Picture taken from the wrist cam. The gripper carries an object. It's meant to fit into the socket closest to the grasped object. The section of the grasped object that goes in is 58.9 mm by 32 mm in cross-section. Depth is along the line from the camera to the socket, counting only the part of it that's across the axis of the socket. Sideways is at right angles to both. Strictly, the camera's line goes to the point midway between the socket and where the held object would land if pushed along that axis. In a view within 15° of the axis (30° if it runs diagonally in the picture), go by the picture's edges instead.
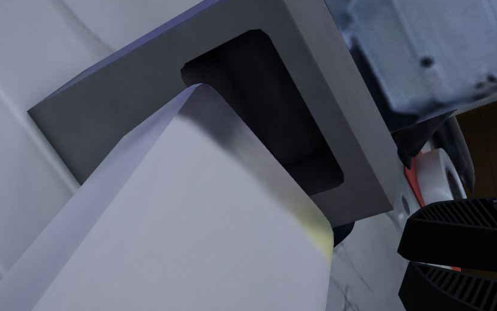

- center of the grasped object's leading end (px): [234, 178]
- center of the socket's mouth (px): [262, 126]
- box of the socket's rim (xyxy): [175, 23, 348, 211]
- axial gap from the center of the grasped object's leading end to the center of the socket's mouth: 33 mm
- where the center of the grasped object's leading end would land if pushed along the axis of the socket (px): [261, 126]
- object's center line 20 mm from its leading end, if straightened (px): [212, 218]
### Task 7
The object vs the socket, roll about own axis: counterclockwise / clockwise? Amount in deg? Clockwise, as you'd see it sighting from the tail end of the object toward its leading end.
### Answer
9.8° counterclockwise
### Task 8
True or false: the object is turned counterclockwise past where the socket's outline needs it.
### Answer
True
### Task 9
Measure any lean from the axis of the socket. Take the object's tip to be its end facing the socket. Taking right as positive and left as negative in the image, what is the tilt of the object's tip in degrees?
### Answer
-2.9°
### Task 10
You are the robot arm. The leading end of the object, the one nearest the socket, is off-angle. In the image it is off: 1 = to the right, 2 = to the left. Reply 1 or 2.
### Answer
2
